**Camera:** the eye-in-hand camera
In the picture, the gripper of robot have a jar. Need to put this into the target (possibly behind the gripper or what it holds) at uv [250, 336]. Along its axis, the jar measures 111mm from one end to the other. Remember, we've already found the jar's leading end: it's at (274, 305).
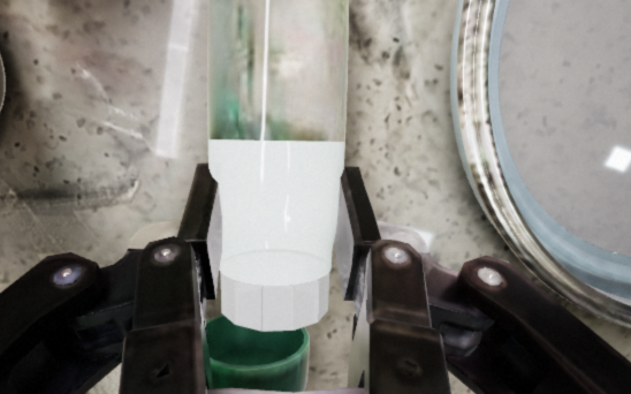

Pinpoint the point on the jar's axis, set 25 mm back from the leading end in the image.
(275, 235)
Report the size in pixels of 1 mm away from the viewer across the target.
1.4
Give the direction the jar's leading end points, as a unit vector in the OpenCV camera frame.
[-0.01, 0.97, 0.24]
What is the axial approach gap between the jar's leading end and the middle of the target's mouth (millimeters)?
12 mm
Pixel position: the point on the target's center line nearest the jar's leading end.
(250, 303)
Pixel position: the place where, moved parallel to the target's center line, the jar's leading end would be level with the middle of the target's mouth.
(274, 338)
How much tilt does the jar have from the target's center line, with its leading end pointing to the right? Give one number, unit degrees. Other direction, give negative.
0
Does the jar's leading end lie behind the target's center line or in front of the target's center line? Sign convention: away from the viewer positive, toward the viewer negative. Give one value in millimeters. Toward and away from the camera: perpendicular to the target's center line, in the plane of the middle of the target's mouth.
-2
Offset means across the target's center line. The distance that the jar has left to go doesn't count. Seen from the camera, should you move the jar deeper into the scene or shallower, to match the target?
Deeper
